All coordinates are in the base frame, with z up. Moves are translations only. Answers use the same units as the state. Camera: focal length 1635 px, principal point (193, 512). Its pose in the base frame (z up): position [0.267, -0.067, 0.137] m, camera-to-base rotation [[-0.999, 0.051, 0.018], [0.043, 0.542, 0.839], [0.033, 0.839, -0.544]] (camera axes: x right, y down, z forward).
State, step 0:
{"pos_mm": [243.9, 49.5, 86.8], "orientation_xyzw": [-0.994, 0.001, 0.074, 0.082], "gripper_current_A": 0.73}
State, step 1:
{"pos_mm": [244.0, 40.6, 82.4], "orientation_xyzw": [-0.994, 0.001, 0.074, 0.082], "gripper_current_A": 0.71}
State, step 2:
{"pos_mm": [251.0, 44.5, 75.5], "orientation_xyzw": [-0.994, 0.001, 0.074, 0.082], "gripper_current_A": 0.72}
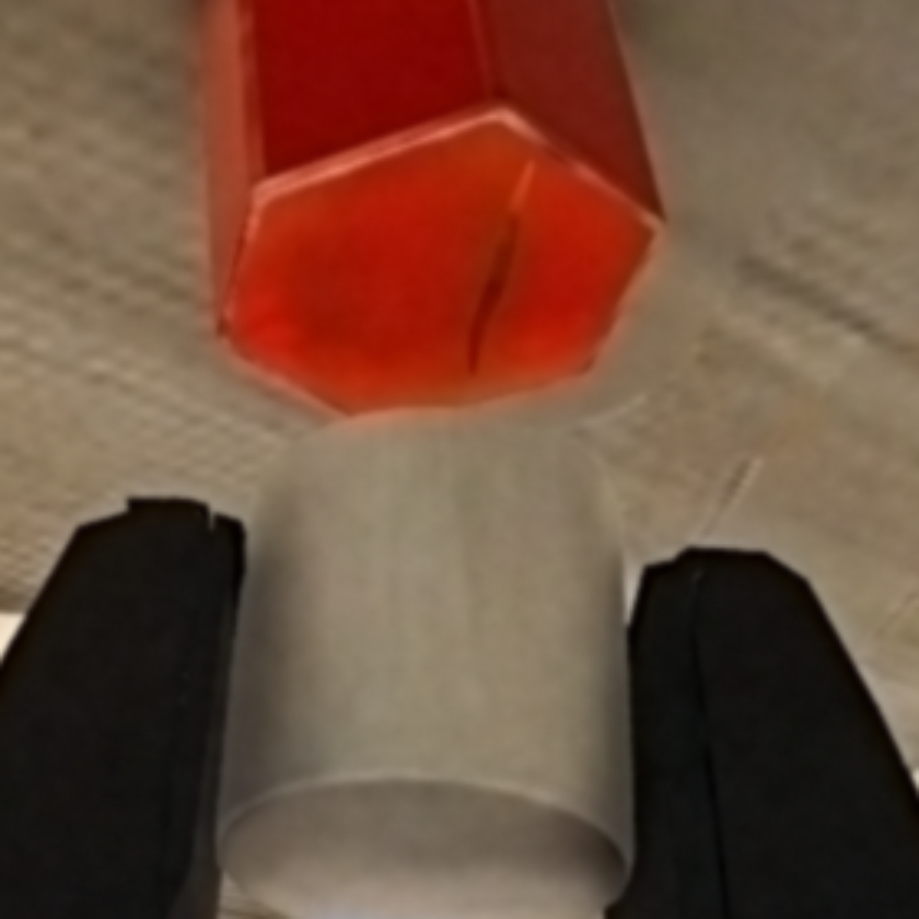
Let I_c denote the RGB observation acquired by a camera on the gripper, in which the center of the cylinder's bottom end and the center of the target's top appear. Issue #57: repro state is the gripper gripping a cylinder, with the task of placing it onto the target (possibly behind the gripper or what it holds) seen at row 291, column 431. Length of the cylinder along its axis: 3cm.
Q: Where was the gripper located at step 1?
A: [244.0, 40.6, 82.4]
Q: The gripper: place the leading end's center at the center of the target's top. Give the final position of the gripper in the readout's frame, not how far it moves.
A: [248.2, 46.2, 50.5]
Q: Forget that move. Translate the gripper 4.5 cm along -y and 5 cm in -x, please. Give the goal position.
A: [201.0, -0.5, 75.5]
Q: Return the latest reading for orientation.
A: [-0.994, 0.001, 0.074, 0.082]
